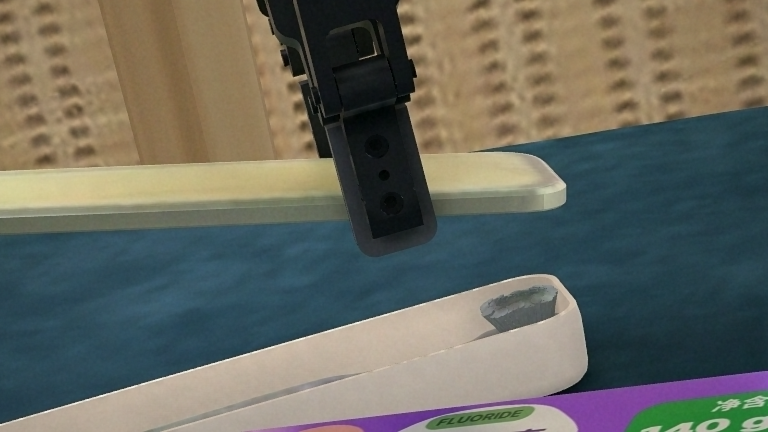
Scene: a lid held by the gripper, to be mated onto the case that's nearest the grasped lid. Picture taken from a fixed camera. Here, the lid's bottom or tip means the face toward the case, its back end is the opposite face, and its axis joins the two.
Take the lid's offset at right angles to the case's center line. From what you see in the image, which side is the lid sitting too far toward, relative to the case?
The right
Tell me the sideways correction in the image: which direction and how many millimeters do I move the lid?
Left, 4.1 mm
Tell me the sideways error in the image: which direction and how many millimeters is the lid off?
Right, 4.1 mm
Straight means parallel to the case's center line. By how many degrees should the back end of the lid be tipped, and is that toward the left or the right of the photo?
14°, toward the left.
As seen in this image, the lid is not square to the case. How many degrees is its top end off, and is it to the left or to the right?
14 degrees, to the right
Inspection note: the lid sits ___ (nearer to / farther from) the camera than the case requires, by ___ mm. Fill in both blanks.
Nearer to, 1.8 mm
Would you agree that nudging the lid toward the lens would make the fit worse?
Yes
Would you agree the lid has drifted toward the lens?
Yes
